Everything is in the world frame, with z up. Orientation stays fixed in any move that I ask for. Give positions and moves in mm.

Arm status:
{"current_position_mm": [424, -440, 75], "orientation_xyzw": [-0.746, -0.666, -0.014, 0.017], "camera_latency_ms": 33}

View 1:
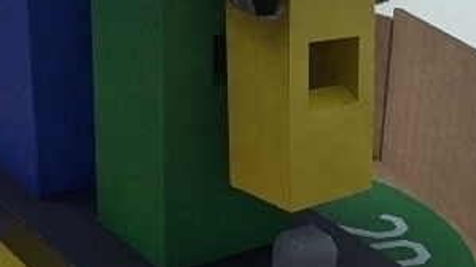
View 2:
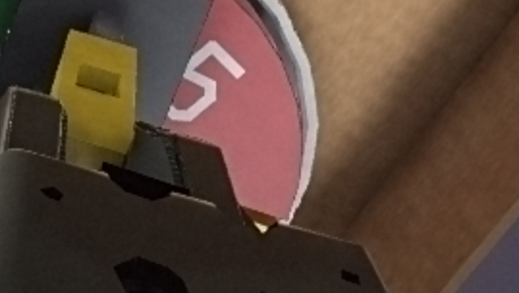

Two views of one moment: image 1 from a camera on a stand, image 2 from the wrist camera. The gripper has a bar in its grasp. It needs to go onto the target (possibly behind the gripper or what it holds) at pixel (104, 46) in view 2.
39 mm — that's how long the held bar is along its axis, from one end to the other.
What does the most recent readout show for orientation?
[-0.746, -0.666, -0.014, 0.017]

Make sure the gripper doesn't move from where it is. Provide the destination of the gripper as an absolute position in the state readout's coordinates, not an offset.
[424, -440, 75]
